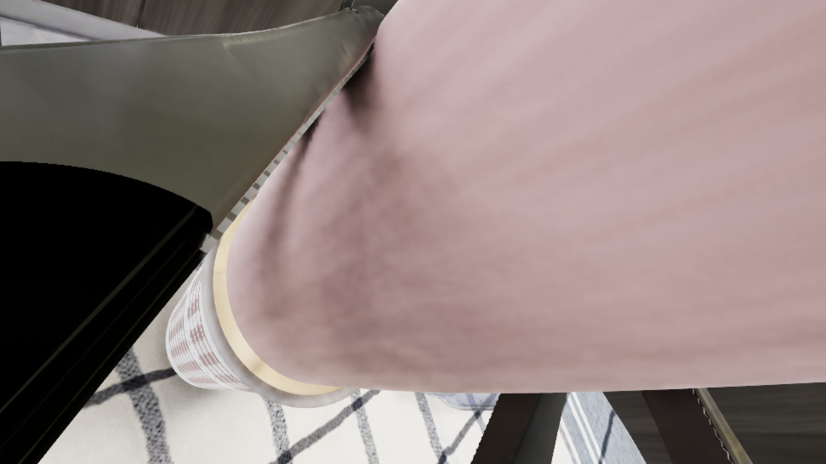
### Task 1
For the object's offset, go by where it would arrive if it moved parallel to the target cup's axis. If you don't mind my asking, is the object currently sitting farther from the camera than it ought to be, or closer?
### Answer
closer
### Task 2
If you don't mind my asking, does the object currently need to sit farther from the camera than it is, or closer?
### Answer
farther
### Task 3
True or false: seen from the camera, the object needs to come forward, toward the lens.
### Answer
False
